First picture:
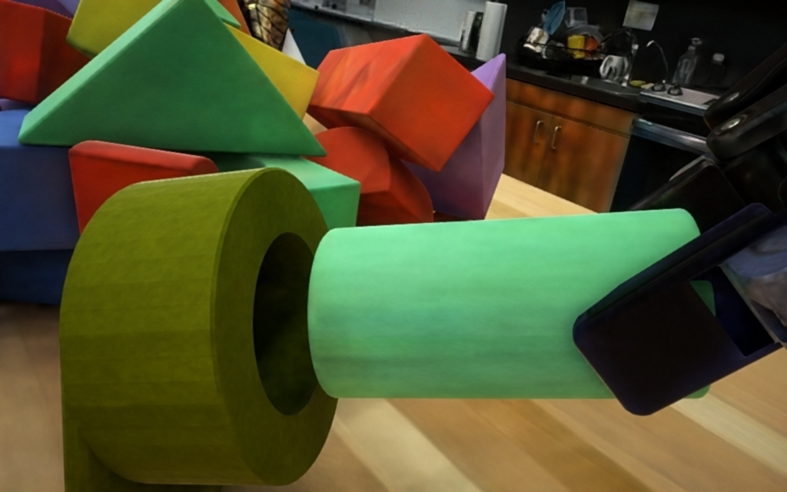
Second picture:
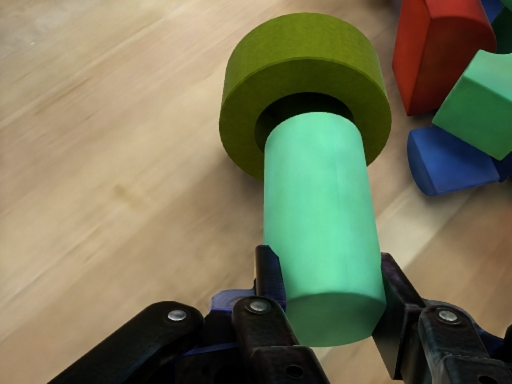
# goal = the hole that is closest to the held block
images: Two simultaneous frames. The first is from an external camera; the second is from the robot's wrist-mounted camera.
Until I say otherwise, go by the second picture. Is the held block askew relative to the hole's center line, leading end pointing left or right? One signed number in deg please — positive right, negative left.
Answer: -1
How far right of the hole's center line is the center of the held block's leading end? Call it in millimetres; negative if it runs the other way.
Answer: 3
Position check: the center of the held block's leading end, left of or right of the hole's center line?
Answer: Right
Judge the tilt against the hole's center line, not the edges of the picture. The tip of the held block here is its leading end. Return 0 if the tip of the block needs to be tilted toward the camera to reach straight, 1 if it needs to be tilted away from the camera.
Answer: 1
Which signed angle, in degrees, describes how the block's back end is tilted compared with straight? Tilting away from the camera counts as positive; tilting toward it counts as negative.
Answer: +2°
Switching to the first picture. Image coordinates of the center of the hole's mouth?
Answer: [293, 321]
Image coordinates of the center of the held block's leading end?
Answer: [334, 311]
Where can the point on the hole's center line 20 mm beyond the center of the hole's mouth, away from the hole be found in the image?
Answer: [380, 317]
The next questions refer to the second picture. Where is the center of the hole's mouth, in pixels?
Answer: [304, 131]
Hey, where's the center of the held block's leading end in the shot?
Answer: [312, 146]
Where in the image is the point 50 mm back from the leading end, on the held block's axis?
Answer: [321, 254]
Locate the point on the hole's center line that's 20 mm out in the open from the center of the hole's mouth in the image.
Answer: [305, 167]
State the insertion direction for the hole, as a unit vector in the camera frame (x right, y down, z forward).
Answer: [0.04, -0.74, 0.67]
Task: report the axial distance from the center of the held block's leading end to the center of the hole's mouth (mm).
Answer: 9 mm
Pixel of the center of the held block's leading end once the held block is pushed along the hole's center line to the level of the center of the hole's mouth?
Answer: [311, 131]
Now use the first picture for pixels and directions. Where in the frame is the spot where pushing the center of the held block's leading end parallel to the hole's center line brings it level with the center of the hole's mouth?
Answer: [297, 313]
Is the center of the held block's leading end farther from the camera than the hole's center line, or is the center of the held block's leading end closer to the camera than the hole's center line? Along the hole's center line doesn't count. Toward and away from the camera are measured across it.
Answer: Farther
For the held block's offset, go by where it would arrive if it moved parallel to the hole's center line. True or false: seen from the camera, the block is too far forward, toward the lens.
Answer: False
